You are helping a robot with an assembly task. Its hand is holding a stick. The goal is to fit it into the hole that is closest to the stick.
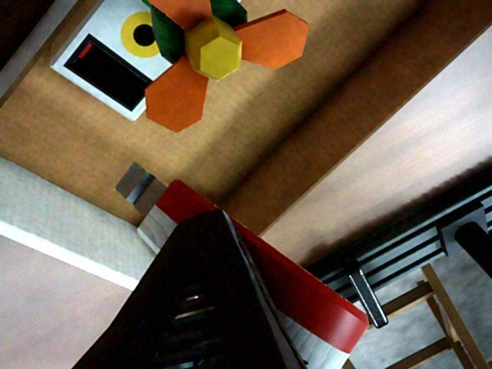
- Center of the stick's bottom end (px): [153, 193]
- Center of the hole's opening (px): [111, 74]
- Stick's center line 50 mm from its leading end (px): [216, 246]
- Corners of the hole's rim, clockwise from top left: [90, 38], [151, 83], [130, 107], [68, 65]
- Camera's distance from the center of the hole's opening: 27.0 cm
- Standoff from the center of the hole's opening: 8.62 cm
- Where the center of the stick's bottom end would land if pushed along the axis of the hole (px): [133, 101]
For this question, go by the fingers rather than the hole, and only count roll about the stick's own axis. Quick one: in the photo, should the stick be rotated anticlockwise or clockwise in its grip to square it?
It should be rotated clockwise in its grip.
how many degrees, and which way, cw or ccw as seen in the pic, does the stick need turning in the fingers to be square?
12° cw
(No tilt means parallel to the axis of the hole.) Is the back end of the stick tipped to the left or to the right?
right
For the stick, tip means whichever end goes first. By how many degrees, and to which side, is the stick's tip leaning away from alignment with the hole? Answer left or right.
19 degrees, left
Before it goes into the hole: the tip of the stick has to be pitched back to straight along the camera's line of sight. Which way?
Toward the lens
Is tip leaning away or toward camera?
away
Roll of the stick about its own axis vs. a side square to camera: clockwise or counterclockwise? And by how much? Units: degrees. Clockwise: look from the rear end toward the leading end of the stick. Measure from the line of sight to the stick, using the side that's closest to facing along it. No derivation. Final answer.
Counterclockwise, 6°
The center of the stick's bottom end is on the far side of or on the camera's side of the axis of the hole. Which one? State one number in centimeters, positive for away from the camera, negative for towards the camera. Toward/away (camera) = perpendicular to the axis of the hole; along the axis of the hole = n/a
1.66
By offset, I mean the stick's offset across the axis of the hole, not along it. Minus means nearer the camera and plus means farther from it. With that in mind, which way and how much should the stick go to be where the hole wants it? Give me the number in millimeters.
-16.6 mm
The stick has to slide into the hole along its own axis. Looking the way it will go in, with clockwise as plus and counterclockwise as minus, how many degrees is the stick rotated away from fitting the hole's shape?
+4°
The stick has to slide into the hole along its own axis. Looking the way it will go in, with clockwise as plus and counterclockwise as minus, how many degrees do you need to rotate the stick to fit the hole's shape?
-4°
